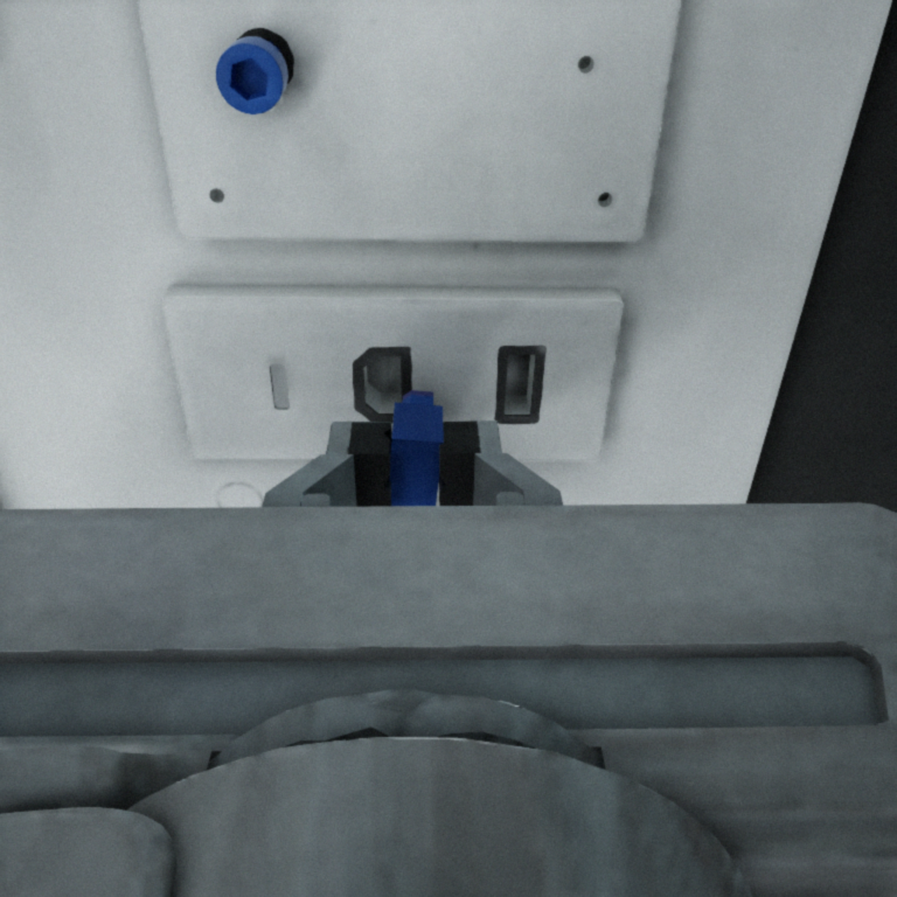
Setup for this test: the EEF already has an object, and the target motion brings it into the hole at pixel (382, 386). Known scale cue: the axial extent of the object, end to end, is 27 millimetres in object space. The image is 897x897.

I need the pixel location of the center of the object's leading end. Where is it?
(415, 417)

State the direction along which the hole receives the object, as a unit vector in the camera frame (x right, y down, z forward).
[-0.02, -0.58, 0.81]

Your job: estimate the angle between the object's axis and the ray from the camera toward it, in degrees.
32°

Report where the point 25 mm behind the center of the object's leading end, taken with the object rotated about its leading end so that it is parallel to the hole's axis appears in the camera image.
(414, 474)

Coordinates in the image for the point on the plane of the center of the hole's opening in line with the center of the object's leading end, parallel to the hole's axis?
(416, 405)

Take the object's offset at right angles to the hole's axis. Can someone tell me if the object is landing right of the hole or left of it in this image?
It's landing right of it.

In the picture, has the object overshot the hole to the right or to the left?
It has overshot to the right.

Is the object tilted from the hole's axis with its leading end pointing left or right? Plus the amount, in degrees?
0°

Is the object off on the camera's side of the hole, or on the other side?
the other side
